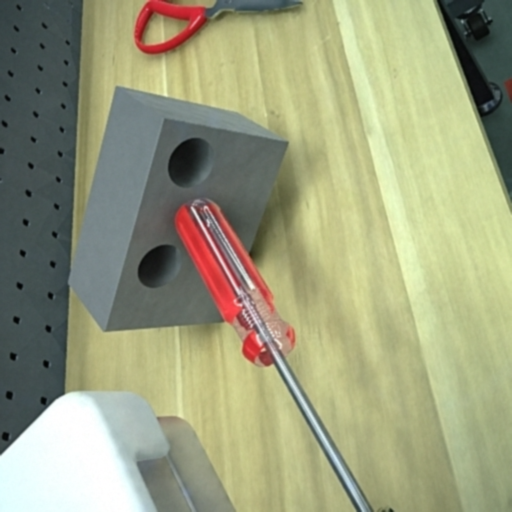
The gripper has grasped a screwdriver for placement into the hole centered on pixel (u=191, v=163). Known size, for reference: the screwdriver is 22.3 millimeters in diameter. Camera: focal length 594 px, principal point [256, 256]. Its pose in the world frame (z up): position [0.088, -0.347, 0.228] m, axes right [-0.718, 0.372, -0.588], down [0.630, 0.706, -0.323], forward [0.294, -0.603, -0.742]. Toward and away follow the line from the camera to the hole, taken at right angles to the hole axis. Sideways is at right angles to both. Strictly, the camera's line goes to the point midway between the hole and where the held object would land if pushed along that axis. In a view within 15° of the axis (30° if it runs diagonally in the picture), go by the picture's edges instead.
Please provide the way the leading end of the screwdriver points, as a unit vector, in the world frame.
[0.05, -1.00, 0.04]
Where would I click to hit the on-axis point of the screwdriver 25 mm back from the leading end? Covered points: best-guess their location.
[214, 247]
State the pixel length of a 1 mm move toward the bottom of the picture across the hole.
2.2
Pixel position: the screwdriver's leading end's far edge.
[205, 219]
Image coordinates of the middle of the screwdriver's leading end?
[194, 211]
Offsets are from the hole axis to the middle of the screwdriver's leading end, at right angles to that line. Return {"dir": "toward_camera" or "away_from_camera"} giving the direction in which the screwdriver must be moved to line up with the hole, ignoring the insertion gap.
{"dir": "toward_camera"}
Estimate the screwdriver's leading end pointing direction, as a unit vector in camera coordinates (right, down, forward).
[-0.43, -0.69, 0.59]
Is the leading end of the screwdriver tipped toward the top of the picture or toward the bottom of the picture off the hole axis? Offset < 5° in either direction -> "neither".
Up
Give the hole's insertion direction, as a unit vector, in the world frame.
[0.31, -0.95, 0.00]
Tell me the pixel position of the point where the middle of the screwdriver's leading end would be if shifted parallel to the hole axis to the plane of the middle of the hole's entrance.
[191, 209]
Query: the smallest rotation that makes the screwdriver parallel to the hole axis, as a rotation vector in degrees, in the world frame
[2, 1, 15]
